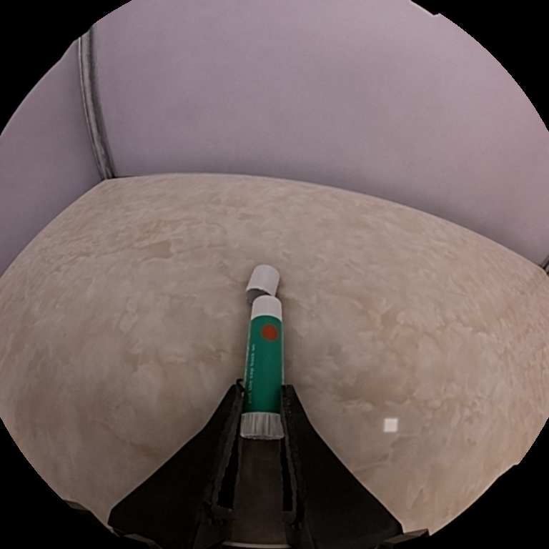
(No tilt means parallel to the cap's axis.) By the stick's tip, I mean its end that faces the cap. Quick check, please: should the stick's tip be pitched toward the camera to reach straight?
Yes

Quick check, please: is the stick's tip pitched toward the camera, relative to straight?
No

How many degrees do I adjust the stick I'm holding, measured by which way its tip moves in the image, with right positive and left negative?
10°

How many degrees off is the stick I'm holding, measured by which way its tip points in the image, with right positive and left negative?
-10°

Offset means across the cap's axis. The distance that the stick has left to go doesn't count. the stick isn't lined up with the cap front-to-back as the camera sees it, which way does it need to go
back, away from the camera

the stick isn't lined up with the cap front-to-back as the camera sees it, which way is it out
forward, toward the camera

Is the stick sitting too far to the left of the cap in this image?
No

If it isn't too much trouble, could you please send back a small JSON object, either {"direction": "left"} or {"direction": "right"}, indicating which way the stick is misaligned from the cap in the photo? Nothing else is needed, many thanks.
{"direction": "right"}

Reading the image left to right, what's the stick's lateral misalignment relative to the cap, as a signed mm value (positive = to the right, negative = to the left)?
+6.5 mm
